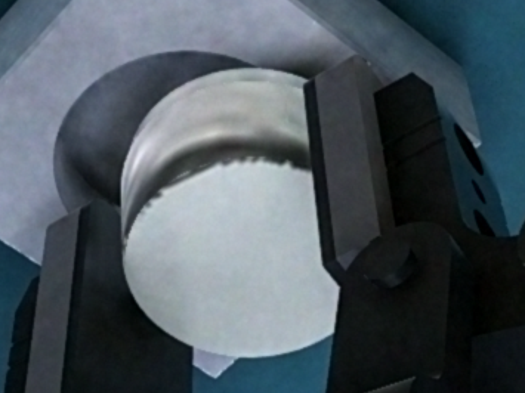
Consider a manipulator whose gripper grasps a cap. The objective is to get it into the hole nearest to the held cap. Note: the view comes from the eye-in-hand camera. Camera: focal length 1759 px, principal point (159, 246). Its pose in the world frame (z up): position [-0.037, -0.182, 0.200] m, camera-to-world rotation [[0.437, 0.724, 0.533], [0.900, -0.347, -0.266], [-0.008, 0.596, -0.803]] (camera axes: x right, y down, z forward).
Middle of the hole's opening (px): (186, 166)
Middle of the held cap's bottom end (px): (248, 170)
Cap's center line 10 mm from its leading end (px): (249, 217)
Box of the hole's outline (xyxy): [53, 51, 320, 272]
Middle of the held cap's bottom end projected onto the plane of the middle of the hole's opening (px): (247, 165)
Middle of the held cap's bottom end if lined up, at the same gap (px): (186, 172)

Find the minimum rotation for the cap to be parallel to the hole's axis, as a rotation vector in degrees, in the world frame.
[-1, 0, 0]

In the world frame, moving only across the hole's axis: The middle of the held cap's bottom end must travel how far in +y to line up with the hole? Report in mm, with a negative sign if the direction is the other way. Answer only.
-7.0

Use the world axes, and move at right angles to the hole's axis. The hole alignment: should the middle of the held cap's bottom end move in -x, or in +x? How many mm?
3.0 mm -x

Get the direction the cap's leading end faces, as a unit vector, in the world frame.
[0.00, 0.01, -1.00]
